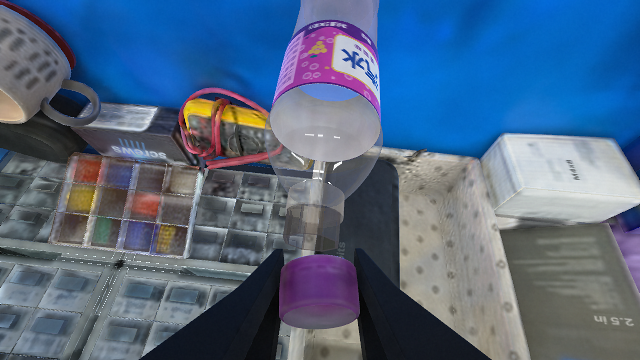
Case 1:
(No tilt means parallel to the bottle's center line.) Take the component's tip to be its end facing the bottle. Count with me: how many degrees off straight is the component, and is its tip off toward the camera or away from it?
13.5 degrees, away from the camera.

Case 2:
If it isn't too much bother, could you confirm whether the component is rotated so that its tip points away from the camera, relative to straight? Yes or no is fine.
Yes

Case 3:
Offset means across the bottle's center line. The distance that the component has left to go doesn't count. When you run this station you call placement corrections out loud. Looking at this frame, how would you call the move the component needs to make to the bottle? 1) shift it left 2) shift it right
1

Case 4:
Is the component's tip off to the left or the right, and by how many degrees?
The left, 6.7°
